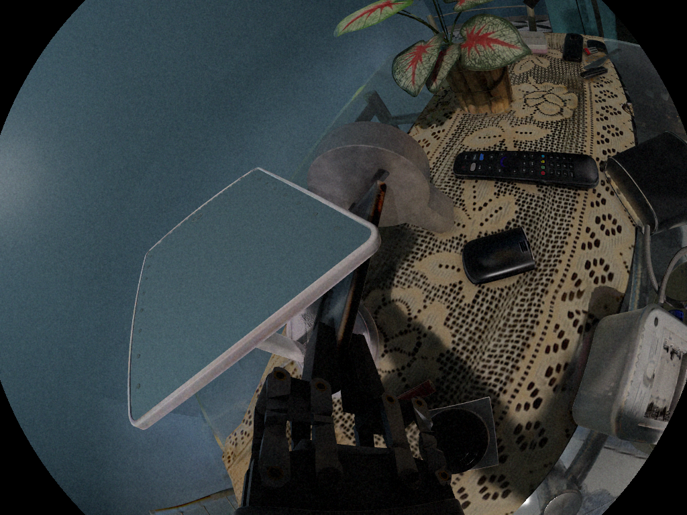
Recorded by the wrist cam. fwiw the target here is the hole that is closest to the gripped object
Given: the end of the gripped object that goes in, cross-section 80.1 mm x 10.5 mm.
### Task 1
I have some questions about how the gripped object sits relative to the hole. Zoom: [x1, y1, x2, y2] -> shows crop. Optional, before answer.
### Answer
[190, 90, 470, 370]
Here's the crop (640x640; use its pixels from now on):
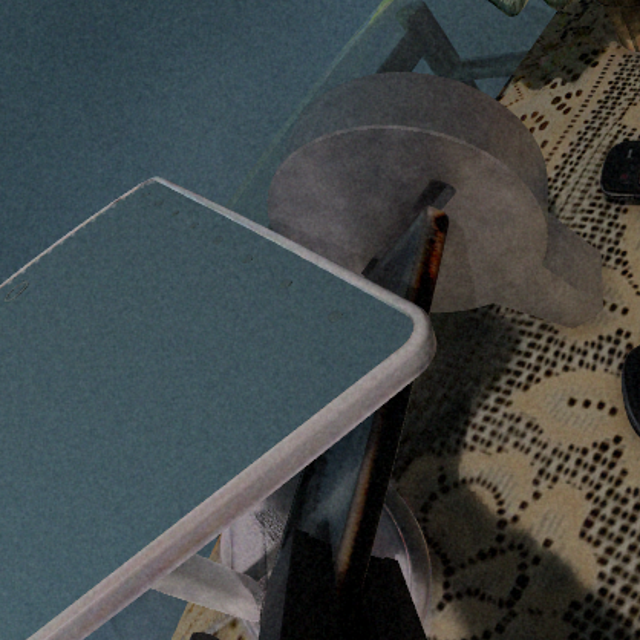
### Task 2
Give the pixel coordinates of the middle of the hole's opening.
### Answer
(404, 236)
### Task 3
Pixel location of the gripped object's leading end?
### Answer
(400, 249)
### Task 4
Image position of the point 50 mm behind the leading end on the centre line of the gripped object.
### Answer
(374, 345)
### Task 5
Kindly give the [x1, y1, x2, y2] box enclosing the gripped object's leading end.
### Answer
[364, 204, 444, 285]
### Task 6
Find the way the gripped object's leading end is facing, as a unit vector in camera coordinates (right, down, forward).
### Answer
[0.25, -0.88, 0.39]
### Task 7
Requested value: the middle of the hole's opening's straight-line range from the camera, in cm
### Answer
26.0 cm
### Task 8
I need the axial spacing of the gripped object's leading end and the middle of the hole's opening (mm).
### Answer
8 mm
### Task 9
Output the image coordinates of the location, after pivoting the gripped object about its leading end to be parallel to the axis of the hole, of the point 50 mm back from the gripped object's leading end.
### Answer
(380, 346)
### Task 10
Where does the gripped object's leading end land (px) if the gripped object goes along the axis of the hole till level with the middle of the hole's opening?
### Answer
(403, 235)
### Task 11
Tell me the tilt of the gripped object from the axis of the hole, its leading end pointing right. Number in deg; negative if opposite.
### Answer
+2.9
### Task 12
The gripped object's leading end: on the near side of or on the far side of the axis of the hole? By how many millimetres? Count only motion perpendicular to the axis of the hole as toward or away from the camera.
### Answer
0 mm
